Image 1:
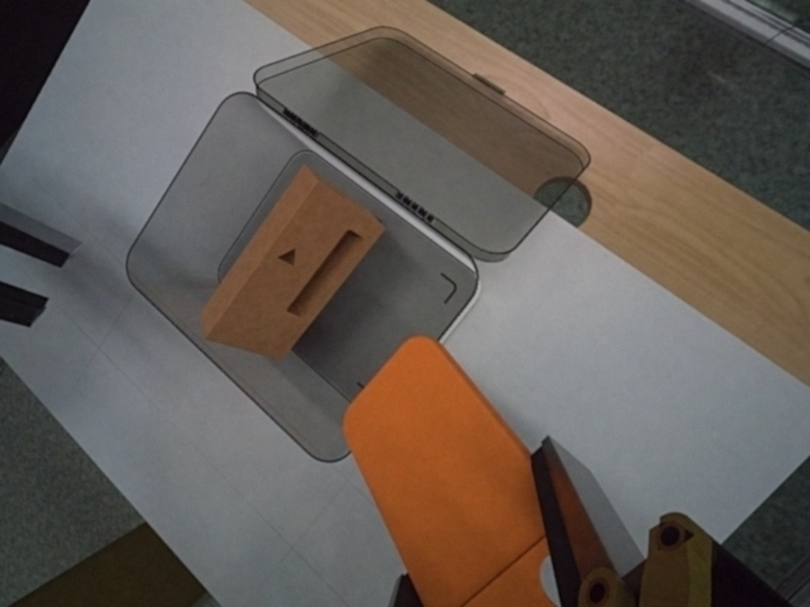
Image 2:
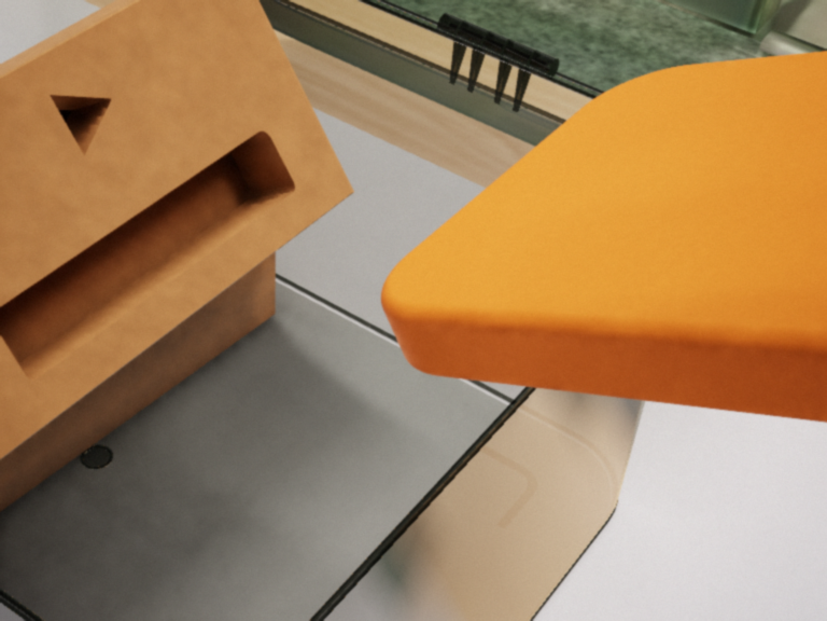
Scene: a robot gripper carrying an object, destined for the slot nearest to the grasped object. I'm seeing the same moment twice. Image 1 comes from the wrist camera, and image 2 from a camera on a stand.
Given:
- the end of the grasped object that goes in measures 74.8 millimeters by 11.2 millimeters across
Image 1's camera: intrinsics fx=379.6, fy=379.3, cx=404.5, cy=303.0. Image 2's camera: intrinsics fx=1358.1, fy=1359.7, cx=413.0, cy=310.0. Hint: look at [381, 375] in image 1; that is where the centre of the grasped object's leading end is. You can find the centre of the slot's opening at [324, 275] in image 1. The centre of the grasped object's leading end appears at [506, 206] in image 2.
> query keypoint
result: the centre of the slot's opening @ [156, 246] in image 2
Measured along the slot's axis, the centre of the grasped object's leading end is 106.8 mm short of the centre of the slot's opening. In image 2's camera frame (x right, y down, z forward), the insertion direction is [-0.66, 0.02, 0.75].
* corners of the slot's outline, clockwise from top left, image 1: [348, 228], [364, 238], [303, 317], [285, 311]
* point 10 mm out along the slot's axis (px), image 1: [328, 282]
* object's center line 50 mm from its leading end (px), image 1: [428, 451]
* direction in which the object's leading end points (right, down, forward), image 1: [-0.49, -0.60, 0.63]
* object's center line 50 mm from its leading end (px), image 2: [787, 203]
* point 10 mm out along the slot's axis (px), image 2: [180, 243]
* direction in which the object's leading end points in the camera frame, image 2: [-0.69, -0.05, 0.73]
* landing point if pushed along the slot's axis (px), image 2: [157, 246]
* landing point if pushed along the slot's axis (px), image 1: [325, 275]
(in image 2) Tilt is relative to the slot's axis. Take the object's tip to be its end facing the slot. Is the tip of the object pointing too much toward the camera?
Yes
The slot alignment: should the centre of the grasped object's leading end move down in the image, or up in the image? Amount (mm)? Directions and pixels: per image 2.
up, 0.1 mm
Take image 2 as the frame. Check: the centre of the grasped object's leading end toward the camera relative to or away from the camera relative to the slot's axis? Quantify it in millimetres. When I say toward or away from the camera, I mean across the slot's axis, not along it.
away, 0.4 mm
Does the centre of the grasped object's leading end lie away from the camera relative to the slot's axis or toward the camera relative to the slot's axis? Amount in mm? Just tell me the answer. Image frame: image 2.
away, 0.4 mm
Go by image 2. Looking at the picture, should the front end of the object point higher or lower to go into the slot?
lower
